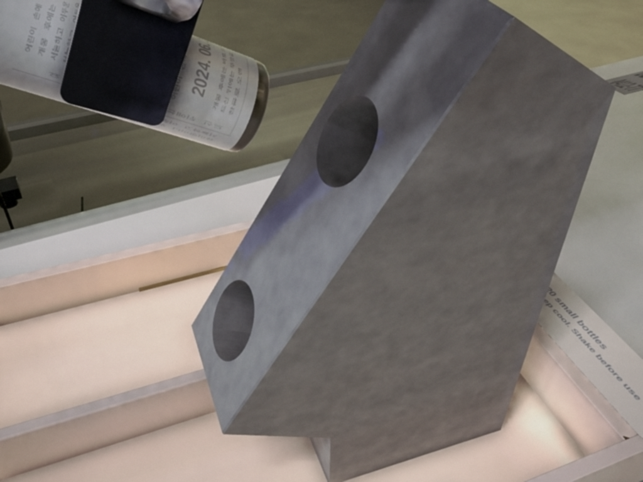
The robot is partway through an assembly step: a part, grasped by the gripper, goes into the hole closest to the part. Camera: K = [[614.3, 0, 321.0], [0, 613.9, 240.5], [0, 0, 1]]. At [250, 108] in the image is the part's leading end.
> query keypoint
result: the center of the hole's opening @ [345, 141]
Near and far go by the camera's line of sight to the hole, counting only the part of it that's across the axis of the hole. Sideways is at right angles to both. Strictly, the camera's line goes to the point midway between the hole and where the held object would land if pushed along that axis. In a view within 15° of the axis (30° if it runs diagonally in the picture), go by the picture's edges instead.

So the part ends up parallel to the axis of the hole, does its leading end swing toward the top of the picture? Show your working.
Leading end at [250, 108]
50 mm back along its center line: [41, 37]
If it were straight, that would be at [45, 28]
The difference has a component of 10.9 px toward the bottom of the picture
At about 4.79 px/mm, that's 10.9 / 4.79 = 2.3 mm
Its tail end leans asin(2.3 / 50) = 3° that way, so its leading end points toward the top of the picture
Answer: No
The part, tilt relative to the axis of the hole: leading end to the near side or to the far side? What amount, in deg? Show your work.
If it were straight, the part would be seen about 64° from end-on
It's seen about 70° from end-on
Its tail end leans 70 - 64 = 6° to the far side, so its leading end points to the near side
Answer: Near side, 6°
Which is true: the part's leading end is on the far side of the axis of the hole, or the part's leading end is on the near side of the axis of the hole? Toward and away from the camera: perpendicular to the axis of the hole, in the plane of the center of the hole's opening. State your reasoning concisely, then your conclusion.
Leading end at [250, 108], hole at [345, 141]
Gap along the axis ≈ 29.6 mm
Pushed straight in, it lands at [339, 144]
Its miss has a component of 4.5 px to the far side
Scale that way ≈ 2.01 px/mm
Offset = 4.5 / 2.01 = 2.2 mm
Answer: Far side
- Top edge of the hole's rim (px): [363, 95]
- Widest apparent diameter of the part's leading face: 92 px
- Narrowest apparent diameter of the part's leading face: 32 px
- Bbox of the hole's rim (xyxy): [316, 95, 378, 187]
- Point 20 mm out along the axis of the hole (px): [287, 117]
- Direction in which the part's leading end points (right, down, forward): [0.85, 0.20, 0.49]
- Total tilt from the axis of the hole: 6°
